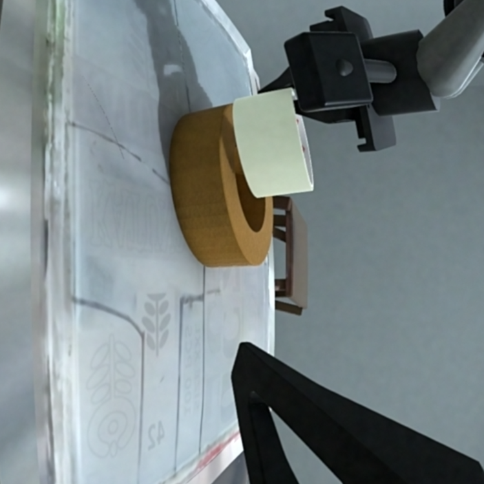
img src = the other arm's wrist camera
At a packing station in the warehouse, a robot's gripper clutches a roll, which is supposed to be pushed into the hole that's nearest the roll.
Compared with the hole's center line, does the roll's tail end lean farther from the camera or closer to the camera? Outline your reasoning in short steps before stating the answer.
If it were straight, the roll would be seen about 74° from end-on
It's seen about 79° from end-on
Its tail end leans 79 - 74 = 5° farther from the camera, so its leading end points closer to the camera
Answer: Farther

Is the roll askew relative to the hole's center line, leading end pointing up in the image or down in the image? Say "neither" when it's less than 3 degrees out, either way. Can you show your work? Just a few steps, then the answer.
Leading end at [248, 147]
30 mm back along its center line: [282, 142]
If it were straight, that would be at [282, 142]
The difference has a component of 0.6 px up in the image
At about 1.22 px/mm, that's 0.6 / 1.22 = 0.5 mm
Its tail end leans asin(0.5 / 30) = 1° that way, so its leading end points down in the image
Answer: neither

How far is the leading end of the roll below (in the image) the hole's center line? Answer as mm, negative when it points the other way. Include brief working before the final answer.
Leading end at [248, 147], hole at [251, 183]
Gap along the axis ≈ 7.6 mm
Pushed straight in, it lands at [240, 149]
Its miss has a component of 35.6 px up in the image
Scale that way ≈ 1.15 px/mm
Offset = 35.6 / 1.15 = 31.0 mm
Answer: -31.0

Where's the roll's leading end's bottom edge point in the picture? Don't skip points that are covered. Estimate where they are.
[258, 197]

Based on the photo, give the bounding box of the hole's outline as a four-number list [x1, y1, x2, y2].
[234, 135, 265, 232]

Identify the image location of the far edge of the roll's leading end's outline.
[257, 148]

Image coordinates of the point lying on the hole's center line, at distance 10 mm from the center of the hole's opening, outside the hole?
[262, 182]

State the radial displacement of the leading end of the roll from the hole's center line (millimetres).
34.5
